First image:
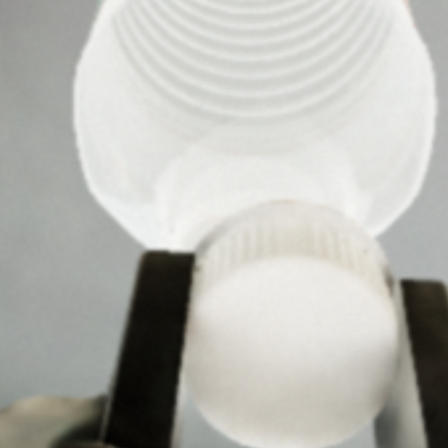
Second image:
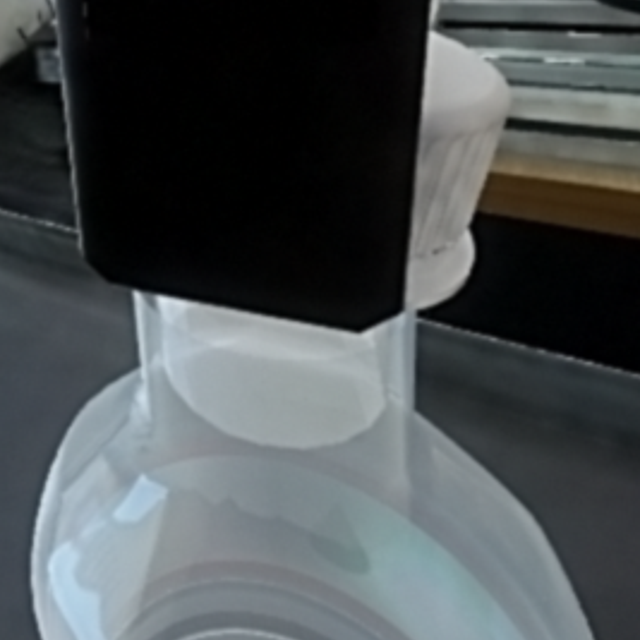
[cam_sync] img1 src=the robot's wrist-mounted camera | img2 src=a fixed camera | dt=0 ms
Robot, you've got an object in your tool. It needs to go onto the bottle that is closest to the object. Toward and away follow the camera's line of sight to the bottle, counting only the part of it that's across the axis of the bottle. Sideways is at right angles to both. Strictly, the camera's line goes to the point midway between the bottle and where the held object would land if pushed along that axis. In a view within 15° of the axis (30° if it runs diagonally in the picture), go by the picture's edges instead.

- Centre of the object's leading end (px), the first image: [286, 300]
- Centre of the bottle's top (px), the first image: [252, 278]
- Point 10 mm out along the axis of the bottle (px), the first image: [251, 324]
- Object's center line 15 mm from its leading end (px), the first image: [290, 355]
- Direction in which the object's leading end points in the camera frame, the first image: [0.02, -0.38, 0.93]
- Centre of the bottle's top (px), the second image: [262, 253]
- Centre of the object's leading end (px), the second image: [288, 208]
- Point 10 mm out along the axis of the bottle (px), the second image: [257, 168]
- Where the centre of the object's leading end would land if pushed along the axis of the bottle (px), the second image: [291, 283]
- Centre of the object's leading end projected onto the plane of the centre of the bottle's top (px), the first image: [285, 263]

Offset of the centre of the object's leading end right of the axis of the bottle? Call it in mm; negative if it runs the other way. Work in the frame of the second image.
3

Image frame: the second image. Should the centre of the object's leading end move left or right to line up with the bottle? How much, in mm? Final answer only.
Left, 3 mm

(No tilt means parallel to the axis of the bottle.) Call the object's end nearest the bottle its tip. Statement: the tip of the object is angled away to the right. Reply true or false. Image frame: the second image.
false

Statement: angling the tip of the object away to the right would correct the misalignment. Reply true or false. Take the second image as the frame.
true

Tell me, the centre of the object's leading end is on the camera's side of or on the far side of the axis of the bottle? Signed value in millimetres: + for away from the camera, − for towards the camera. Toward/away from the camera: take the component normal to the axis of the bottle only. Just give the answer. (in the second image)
-4

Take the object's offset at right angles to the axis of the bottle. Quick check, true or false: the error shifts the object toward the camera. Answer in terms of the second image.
True

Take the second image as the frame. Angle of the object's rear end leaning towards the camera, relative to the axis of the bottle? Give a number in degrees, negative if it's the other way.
0.6

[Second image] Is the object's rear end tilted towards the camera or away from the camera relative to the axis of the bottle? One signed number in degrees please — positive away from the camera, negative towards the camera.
-0.6
